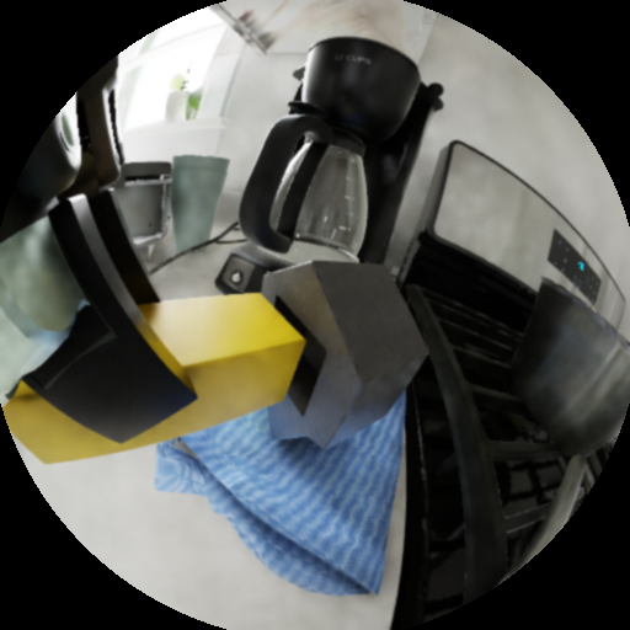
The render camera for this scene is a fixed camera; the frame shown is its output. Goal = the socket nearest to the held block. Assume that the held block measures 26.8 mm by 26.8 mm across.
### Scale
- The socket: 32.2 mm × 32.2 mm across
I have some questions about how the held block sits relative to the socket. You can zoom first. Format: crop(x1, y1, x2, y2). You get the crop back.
crop(140, 170, 410, 440)
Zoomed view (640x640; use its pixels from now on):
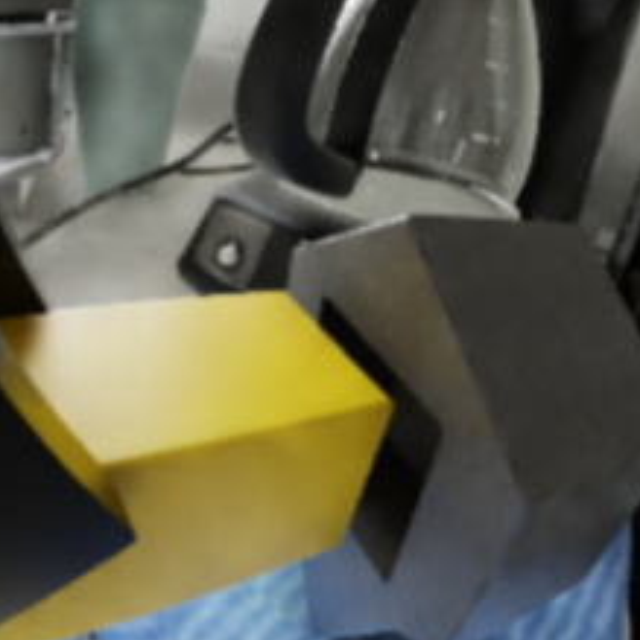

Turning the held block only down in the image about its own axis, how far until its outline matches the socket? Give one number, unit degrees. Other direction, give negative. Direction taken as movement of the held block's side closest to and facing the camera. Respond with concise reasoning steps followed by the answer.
Across its leading end, its midline runs from [268, 363] to [368, 484]
Matched to the socket, that would run from [268, 366] to [369, 481]
So it's rolled about 2° down in the image
Answer: -2

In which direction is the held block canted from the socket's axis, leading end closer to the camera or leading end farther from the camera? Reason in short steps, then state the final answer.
If it were straight, the held block would be seen about 68° from end-on
It's seen about 59° from end-on
Its rear end leans 68 - 59 = 9° closer to the camera, so its leading end points farther from the camera
Answer: Farther

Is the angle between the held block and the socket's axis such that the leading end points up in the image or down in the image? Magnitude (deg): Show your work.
Leading end at [312, 418]
20 mm back along its center line: [177, 448]
If it were straight, that would be at [171, 443]
The difference has a component of 7.0 px down in the image
At about 8.07 px/mm, that's 7.0 / 8.07 = 0.9 mm
Its rear end leans asin(0.9 / 20) = 3° that way, so its leading end points up in the image
Answer: Up, 3°

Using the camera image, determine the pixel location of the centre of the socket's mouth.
[353, 441]

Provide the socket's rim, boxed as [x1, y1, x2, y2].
[299, 292, 444, 587]

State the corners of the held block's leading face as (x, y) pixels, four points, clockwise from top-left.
[285, 287], [400, 402], [344, 546], [256, 427]

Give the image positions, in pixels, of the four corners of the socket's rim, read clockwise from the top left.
[323, 292], [444, 428], [387, 587], [299, 448]

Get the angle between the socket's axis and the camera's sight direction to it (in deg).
64°

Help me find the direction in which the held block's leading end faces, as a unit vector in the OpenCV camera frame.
[0.72, -0.11, 0.69]

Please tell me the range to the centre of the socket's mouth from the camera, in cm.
7.9 cm

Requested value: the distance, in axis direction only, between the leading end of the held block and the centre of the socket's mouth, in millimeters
5.9 mm

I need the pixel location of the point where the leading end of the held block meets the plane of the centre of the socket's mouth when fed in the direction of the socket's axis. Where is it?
[350, 411]
